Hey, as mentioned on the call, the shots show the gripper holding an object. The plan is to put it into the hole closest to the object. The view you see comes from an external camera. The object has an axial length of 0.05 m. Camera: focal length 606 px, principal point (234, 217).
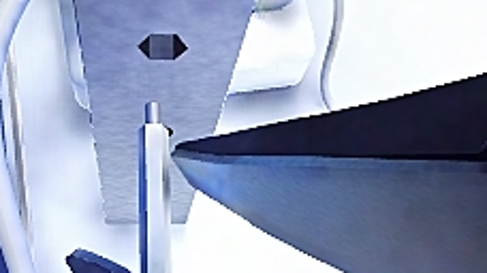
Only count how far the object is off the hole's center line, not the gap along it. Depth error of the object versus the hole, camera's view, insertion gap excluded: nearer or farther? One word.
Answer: farther
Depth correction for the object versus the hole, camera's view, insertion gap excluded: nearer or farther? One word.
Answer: nearer
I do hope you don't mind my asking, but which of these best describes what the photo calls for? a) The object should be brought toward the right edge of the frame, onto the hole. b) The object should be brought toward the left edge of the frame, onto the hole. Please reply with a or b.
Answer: a
